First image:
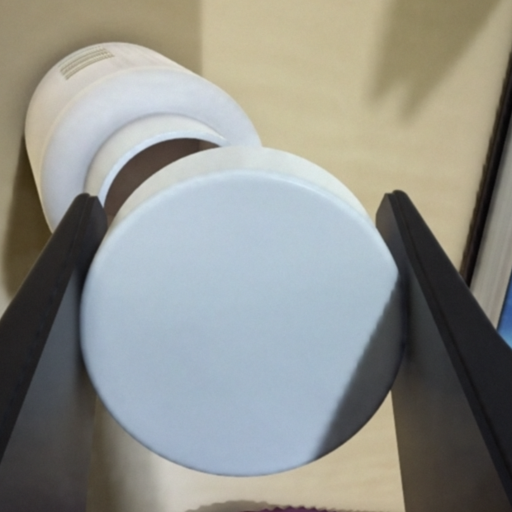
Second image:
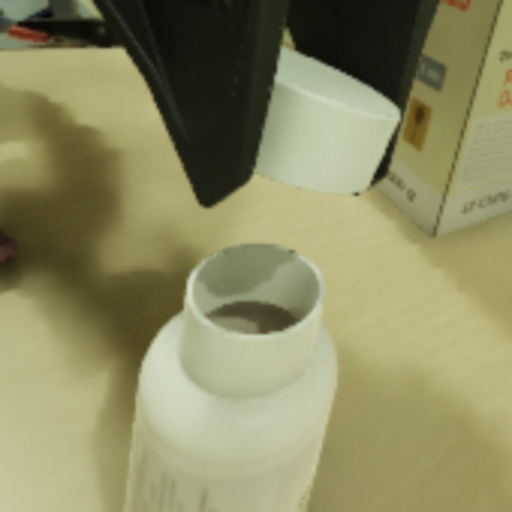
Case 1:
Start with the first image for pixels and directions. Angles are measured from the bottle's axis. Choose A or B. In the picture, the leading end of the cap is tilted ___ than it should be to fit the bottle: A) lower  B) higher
A
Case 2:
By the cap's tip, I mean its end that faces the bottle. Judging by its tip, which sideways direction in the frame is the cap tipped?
Right
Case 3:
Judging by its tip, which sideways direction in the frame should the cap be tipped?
Left
